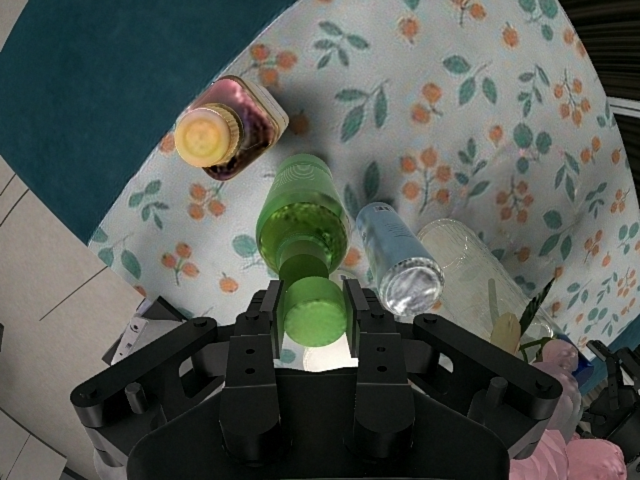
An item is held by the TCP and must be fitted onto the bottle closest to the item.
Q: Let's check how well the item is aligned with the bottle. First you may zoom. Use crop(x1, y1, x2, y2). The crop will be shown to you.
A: crop(250, 210, 370, 330)
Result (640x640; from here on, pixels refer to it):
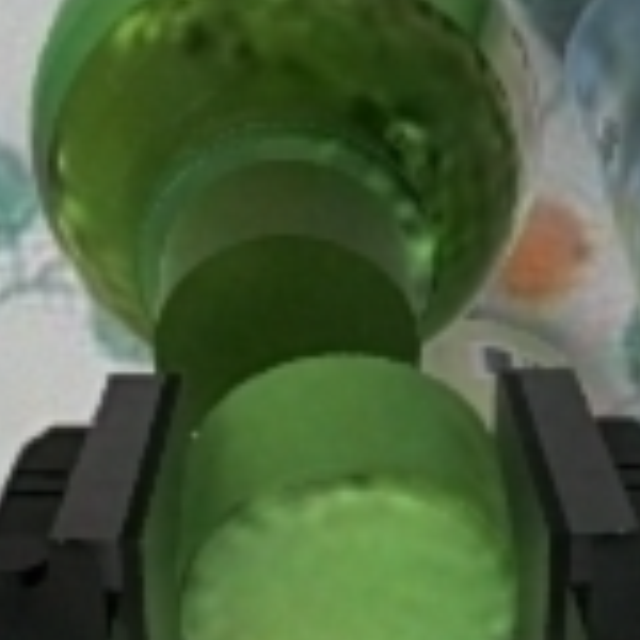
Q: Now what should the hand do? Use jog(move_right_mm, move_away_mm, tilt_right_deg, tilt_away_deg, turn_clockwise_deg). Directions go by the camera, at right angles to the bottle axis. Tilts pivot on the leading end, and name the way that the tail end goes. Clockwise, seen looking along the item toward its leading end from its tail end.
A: jog(-4.8, -5.5, -1, -1, 0)
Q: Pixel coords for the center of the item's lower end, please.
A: [341, 489]
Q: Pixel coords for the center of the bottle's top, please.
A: [286, 355]
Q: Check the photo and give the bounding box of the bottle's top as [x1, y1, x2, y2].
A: [153, 235, 421, 466]
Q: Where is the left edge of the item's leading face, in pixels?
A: [180, 494]
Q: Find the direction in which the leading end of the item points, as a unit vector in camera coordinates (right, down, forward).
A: [-0.06, -0.42, 0.91]
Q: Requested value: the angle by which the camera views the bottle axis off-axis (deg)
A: 31°
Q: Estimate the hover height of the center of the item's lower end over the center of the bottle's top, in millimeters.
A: 15.1 mm
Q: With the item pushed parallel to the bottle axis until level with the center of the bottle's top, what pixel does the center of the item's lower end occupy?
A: [337, 401]
